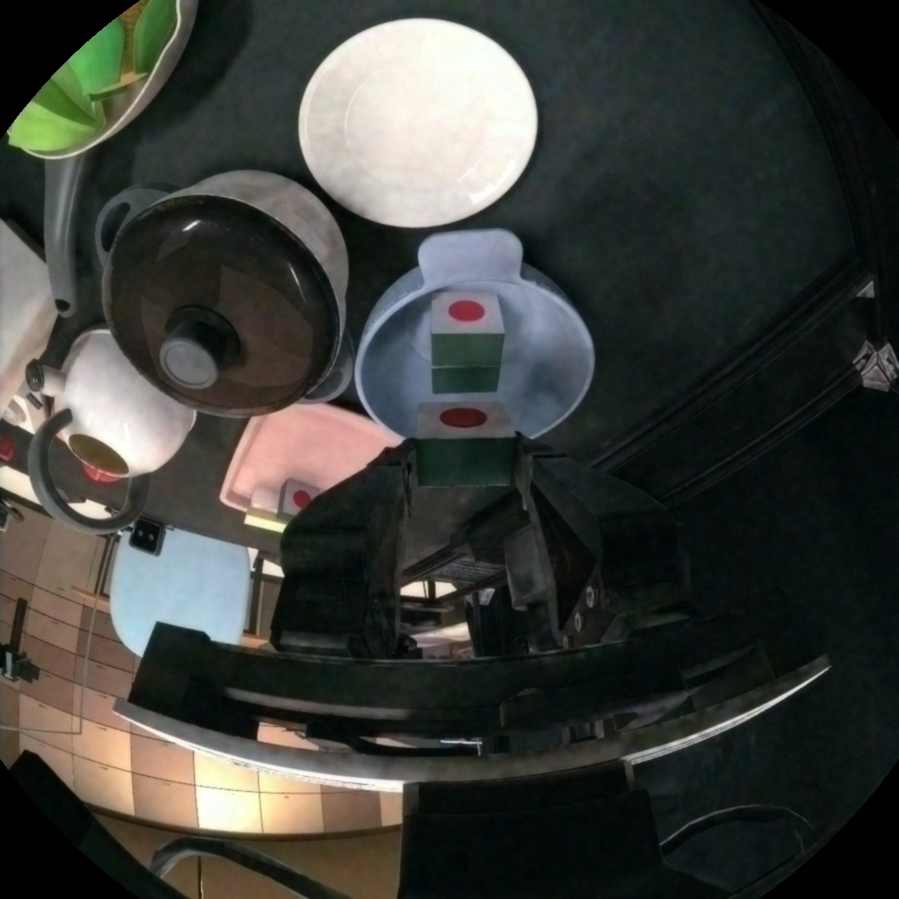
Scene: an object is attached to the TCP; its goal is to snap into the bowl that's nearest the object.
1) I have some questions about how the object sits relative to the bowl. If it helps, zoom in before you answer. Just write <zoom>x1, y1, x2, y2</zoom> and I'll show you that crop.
<zoom>240, 180, 670, 610</zoom>
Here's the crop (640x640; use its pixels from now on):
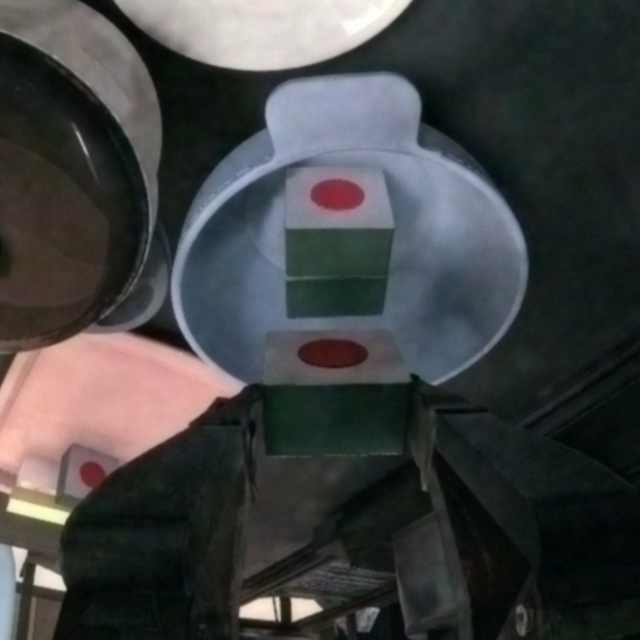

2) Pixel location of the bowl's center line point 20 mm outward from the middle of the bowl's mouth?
(362, 351)

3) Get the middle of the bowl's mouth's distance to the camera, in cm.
18.4 cm

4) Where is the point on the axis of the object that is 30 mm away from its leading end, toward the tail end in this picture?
(334, 409)

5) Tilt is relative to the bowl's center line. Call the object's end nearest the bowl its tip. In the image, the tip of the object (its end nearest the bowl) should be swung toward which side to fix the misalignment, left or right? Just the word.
right

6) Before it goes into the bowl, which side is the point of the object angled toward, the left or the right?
It's angled toward the left.

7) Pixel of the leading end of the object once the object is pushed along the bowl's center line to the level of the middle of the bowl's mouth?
(322, 305)

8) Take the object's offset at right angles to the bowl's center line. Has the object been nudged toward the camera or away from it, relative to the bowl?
Toward it

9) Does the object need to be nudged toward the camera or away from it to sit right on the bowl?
Away from it

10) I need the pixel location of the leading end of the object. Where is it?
(328, 361)

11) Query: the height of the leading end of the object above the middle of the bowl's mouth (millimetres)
23.4 mm

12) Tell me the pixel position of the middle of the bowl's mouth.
(354, 304)

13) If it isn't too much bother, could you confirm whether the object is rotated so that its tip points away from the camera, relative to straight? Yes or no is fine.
Yes

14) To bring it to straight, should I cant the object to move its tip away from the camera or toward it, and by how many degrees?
Tip toward the camera, 27.4°

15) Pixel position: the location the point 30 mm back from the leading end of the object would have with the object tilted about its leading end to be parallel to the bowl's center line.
(336, 448)

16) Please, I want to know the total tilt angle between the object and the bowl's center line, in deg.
27.4°
